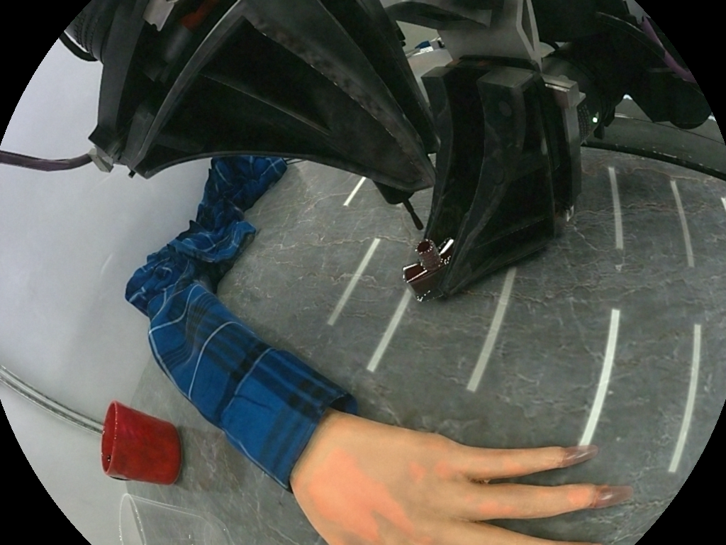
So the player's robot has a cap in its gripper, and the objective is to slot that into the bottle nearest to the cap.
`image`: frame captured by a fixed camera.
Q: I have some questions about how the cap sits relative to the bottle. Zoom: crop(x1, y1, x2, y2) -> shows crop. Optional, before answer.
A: crop(370, 190, 470, 290)
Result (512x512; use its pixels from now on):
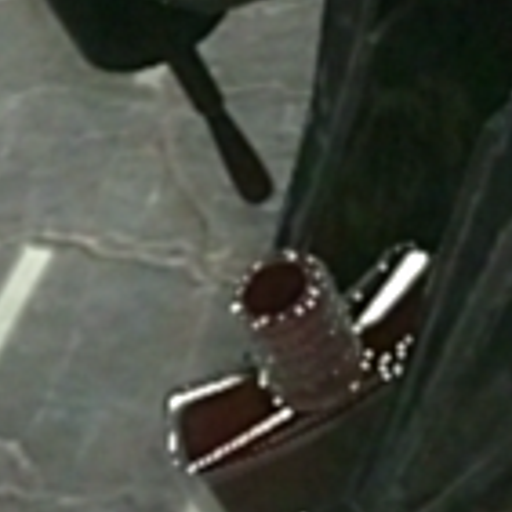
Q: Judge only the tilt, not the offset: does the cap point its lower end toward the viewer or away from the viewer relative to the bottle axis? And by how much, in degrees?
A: 0 degrees
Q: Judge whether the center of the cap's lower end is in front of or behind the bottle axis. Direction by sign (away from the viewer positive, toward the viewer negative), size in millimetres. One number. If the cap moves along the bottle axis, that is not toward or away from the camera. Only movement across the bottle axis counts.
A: -1
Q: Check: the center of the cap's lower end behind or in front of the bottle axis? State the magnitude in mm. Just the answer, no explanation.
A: in front, 1 mm
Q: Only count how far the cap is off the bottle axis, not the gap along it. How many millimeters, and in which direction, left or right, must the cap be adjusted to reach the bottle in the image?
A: 3 mm, left
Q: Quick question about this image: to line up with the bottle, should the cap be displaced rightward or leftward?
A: It should be displaced leftward.
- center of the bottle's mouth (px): [274, 288]
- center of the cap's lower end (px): [259, 195]
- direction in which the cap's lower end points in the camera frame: [0.50, 0.51, 0.69]
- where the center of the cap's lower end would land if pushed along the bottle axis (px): [305, 282]
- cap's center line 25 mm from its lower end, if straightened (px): [158, 10]
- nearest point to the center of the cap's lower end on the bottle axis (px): [226, 202]
